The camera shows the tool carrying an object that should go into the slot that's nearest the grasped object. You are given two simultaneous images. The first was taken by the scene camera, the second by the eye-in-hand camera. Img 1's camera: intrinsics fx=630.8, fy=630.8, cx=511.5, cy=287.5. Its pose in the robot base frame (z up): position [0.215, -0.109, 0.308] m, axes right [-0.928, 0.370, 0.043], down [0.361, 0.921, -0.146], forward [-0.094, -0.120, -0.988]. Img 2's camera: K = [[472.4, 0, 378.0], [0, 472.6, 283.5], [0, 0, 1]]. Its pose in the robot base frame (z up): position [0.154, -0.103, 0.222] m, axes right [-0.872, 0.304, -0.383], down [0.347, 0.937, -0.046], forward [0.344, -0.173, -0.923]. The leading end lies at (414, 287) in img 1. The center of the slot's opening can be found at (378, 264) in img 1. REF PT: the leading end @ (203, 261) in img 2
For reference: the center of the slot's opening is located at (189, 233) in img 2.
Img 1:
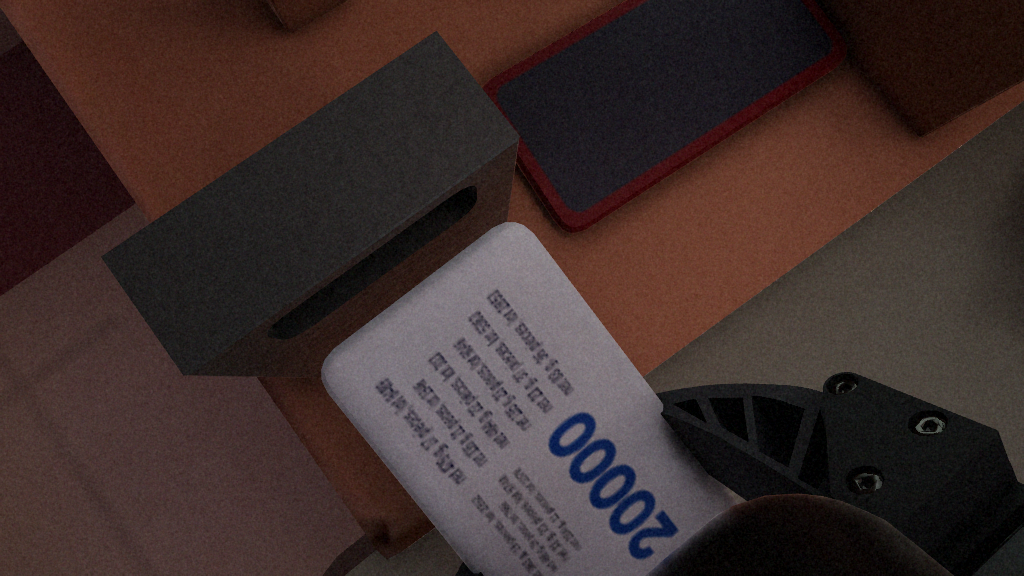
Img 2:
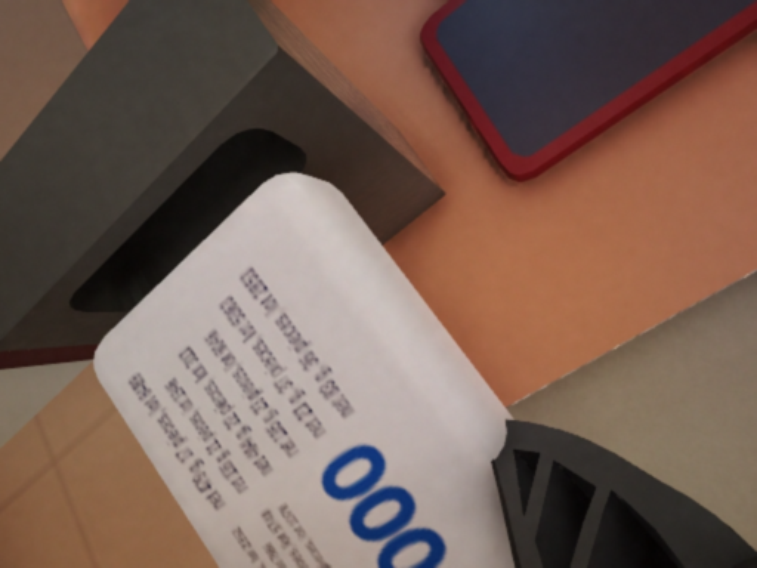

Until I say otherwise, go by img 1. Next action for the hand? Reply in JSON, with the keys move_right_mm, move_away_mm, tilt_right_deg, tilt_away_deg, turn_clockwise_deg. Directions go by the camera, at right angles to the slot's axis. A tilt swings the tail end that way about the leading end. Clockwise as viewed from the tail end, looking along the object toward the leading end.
{"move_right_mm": -4.2, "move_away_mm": 6.7, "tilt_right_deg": -1, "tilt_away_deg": -9, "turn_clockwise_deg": 0}
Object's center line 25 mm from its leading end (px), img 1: (471, 360)
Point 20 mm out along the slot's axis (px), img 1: (420, 320)
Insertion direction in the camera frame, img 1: [-0.61, -0.79, 0.09]
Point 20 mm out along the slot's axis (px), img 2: (225, 298)
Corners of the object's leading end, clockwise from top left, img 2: (87, 346), (274, 163), (317, 178), (153, 330)
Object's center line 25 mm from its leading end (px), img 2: (266, 350)
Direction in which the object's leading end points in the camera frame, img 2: [-0.60, -0.79, 0.12]
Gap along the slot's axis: 12.7 mm
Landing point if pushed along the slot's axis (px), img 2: (180, 217)
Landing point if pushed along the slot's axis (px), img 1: (387, 250)
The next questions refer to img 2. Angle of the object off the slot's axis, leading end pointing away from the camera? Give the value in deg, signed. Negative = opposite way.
-7
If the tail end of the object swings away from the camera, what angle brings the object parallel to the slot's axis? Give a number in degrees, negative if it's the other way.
-7
